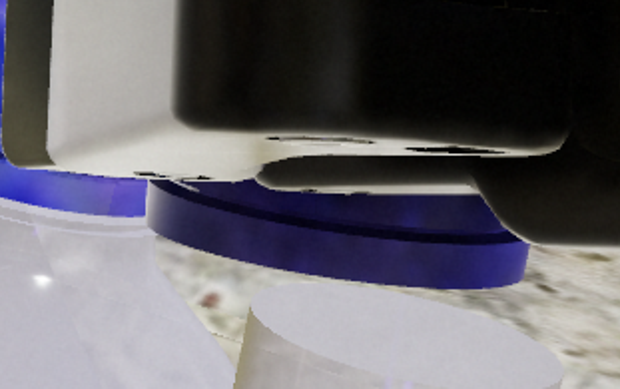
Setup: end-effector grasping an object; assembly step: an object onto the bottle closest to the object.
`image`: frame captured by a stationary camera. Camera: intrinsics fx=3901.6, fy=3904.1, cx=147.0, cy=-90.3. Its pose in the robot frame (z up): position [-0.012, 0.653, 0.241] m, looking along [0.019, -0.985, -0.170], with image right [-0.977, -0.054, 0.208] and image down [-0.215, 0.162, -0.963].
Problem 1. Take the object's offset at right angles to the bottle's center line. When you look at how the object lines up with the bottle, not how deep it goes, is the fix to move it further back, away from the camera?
Yes
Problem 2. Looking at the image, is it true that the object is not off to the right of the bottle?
Yes
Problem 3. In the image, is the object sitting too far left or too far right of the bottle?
Left
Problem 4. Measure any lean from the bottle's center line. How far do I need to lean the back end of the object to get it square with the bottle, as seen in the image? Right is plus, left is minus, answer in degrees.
4°
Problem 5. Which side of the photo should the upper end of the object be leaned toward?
The right.
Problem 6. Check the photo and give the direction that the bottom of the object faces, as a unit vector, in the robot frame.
[-0.07, 0.09, -0.99]
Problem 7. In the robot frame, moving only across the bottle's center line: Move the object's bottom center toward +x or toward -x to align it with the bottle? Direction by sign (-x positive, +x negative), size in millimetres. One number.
+7.6
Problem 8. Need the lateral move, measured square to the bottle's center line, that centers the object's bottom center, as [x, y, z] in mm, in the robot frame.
[-7.6, -4.7, 0.0]
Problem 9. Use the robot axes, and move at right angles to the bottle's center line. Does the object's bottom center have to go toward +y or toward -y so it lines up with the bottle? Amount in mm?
-y, 4.7 mm
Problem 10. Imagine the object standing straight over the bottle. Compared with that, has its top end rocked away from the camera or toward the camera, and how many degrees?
Away from the camera, 5 degrees.
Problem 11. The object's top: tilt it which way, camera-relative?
Toward the camera.
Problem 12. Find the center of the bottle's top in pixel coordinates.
(407, 334)
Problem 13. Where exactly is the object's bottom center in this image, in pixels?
(333, 248)
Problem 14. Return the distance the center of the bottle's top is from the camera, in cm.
32.0 cm
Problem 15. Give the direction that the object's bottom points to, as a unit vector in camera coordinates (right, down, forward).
[-0.15, 0.99, 0.08]
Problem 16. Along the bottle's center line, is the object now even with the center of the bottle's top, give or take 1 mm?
No
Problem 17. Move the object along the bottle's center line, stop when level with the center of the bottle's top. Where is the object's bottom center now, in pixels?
(315, 329)
